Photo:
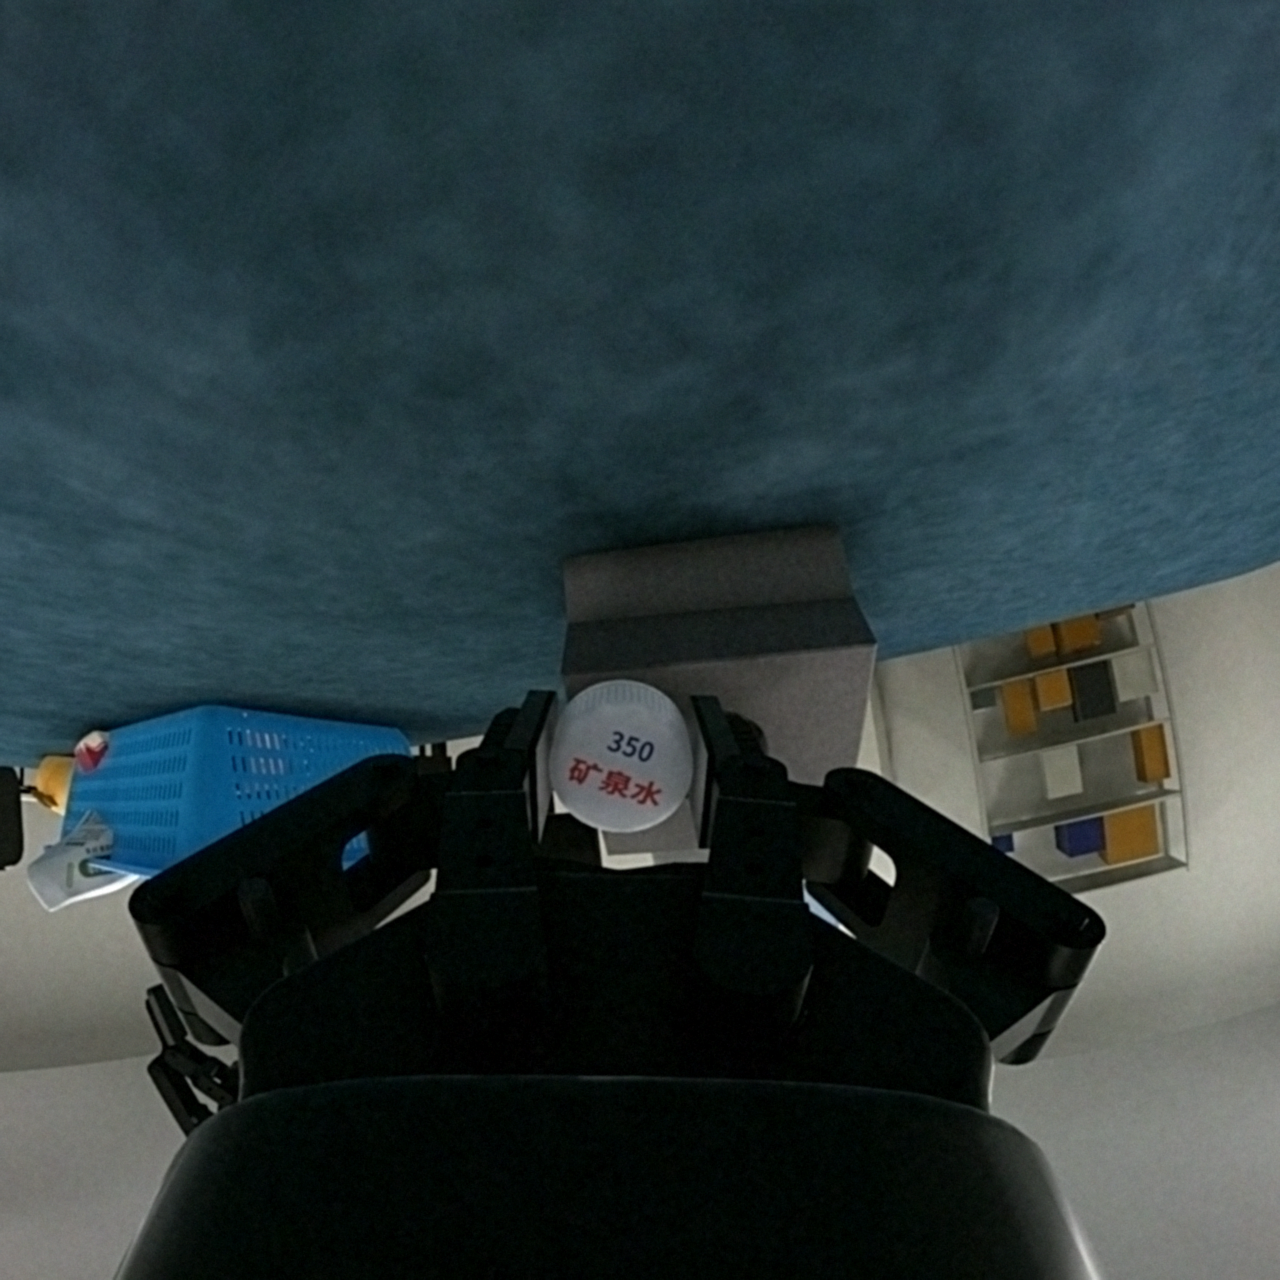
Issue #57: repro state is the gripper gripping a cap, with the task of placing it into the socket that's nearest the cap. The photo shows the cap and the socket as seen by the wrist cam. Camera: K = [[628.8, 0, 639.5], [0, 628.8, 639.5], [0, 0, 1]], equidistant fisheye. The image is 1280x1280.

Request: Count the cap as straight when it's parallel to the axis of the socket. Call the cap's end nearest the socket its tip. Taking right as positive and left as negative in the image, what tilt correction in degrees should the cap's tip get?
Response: 2°

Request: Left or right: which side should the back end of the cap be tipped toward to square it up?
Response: Left

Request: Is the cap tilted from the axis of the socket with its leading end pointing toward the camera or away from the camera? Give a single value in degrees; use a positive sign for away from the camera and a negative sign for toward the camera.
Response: 24

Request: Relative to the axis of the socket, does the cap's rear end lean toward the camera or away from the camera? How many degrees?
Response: toward, 24°

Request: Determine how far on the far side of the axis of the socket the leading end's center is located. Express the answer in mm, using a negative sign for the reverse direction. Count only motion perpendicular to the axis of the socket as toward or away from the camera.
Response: -24
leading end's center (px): [621, 743]
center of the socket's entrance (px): [703, 757]
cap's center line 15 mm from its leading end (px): [621, 768]
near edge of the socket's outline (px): [703, 709]
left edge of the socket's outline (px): [637, 760]
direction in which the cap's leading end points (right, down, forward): [-0.02, -0.22, 0.98]
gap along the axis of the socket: 16 mm
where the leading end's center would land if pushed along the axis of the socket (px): [622, 700]
